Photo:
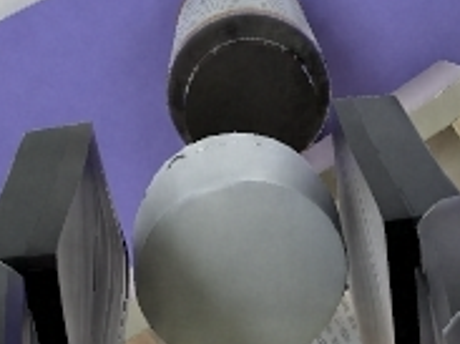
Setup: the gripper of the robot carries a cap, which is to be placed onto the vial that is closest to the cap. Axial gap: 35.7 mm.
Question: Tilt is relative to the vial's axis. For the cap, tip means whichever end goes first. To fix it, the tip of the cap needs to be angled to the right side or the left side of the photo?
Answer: It needs to be angled to the right side.

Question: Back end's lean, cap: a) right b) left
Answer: a

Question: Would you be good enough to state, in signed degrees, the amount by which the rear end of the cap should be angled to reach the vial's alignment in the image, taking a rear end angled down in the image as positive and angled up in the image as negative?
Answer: -7.1°

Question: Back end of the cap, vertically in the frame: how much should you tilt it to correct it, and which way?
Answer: 7.1°, up

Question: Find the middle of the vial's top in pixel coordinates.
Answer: (251, 109)

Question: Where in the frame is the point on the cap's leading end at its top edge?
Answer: (234, 131)

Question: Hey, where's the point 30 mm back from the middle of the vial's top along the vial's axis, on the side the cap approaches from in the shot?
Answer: (257, 168)

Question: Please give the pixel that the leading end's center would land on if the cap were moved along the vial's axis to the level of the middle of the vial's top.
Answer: (232, 140)

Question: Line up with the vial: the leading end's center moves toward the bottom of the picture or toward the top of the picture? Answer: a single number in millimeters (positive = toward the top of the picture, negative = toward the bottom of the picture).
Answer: 4.3

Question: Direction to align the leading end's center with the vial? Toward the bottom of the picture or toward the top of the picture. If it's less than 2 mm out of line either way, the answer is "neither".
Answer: Up

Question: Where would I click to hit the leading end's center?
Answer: (235, 220)

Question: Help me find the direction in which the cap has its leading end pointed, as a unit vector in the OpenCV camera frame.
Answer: [-0.15, -0.31, 0.94]

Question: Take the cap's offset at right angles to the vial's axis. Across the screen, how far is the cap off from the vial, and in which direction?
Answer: 2.7 mm to the left

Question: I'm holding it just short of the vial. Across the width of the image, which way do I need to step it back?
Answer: To the right.

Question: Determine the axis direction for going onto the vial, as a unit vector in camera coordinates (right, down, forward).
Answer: [-0.12, -0.19, 0.97]

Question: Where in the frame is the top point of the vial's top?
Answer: (250, 44)
